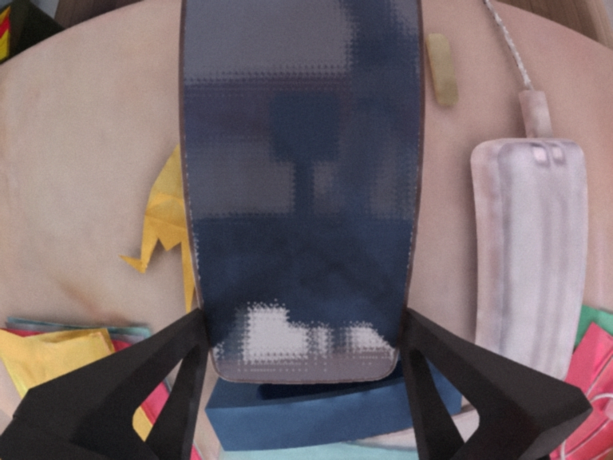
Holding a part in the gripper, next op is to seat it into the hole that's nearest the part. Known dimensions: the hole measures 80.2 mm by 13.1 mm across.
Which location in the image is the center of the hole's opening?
(342, 380)
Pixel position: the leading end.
(304, 377)
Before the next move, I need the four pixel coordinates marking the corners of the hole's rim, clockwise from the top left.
(258, 384), (422, 354), (431, 369), (254, 400)
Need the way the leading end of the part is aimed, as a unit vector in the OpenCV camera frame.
[0.00, 0.95, 0.31]
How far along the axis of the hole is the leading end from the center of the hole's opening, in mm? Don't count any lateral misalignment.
8 mm
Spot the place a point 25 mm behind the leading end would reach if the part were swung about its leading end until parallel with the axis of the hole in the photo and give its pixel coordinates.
(292, 329)
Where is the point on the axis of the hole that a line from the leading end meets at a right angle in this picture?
(340, 367)
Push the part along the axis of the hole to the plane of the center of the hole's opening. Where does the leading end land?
(307, 390)
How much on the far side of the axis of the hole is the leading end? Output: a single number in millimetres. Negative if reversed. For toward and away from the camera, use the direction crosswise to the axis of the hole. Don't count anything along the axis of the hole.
-2
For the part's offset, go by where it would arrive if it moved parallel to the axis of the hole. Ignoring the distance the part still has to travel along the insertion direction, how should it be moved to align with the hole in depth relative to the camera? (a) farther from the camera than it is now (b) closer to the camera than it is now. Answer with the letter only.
a
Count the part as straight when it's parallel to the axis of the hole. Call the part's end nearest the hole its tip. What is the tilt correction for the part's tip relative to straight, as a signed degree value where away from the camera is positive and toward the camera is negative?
-10°
